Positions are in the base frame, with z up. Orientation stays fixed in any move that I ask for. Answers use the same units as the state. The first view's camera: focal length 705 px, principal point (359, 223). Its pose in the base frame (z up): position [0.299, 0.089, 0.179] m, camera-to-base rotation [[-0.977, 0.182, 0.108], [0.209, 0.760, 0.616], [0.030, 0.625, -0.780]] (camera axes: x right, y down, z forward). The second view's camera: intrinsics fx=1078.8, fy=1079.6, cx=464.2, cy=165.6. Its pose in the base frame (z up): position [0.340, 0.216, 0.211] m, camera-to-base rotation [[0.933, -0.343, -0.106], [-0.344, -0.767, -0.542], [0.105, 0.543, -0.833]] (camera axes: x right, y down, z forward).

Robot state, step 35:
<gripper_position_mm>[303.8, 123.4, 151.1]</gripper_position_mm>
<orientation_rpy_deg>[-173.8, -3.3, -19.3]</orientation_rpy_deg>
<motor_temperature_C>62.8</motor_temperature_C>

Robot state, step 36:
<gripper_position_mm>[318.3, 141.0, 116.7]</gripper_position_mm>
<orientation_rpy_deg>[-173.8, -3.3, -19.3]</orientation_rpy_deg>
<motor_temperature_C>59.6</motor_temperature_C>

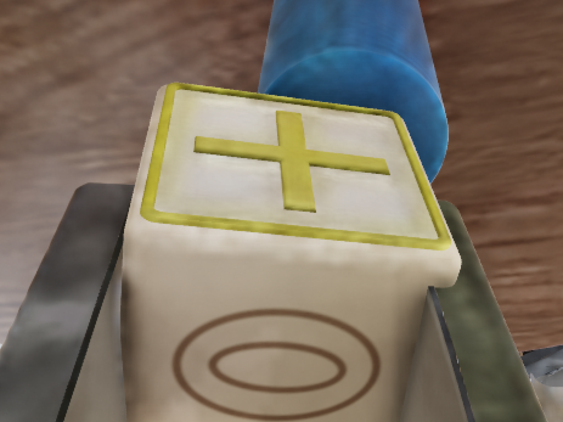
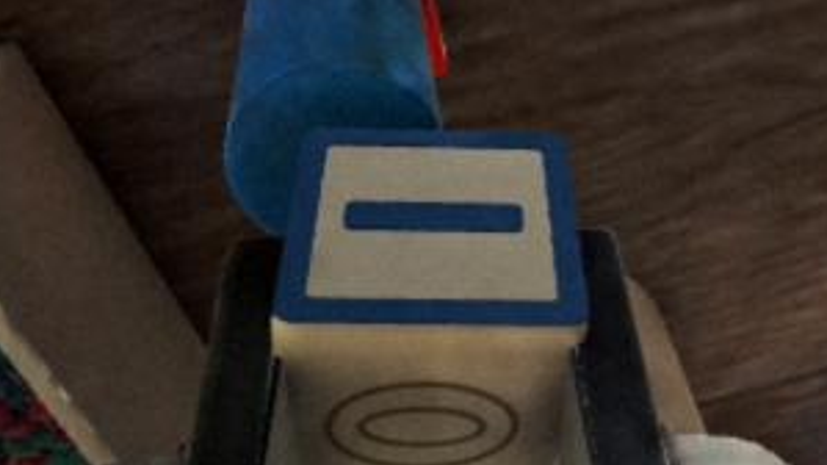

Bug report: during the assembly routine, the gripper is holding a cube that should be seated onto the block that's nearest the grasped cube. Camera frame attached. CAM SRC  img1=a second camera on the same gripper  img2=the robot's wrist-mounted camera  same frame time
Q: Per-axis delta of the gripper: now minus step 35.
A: [14.5, 17.6, -34.4]
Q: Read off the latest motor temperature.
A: 59.6 C
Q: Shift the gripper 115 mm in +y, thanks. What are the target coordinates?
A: [318.3, 256.0, 116.7]
